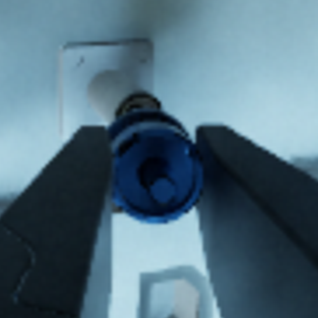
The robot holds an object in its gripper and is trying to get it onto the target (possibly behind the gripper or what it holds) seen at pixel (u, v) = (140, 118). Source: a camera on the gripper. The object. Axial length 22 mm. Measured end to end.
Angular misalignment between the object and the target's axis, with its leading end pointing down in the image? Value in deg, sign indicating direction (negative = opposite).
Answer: 9
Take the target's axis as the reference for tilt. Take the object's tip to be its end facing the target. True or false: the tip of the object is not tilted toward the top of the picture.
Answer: True
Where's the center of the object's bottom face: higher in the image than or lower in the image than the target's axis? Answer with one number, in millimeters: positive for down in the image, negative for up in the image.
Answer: 4.9
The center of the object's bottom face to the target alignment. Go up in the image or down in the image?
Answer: Up
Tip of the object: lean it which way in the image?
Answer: Left
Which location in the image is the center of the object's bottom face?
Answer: [145, 153]
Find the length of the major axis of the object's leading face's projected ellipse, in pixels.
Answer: 94
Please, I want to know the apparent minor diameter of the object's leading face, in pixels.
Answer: 91
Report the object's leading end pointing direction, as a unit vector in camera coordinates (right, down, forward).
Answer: [0.01, -0.09, 1.00]
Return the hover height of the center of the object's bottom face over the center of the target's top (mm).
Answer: 2.8
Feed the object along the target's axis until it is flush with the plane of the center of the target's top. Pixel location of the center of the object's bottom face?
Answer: [139, 147]
